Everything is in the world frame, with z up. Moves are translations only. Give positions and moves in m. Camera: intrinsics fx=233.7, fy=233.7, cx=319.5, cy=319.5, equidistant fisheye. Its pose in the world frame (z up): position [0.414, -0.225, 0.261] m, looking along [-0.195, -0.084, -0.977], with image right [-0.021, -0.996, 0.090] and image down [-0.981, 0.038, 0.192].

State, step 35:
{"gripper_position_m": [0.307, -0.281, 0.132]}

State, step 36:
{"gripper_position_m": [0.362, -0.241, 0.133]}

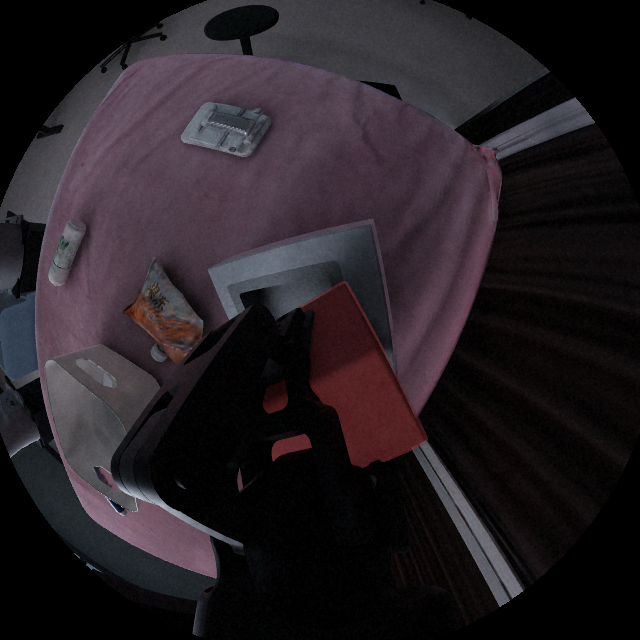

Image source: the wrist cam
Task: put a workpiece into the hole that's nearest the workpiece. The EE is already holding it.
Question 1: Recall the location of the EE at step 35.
[0.307, -0.281, 0.132]
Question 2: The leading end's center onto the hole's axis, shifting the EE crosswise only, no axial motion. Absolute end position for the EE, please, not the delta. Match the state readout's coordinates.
[0.365, -0.216, 0.124]
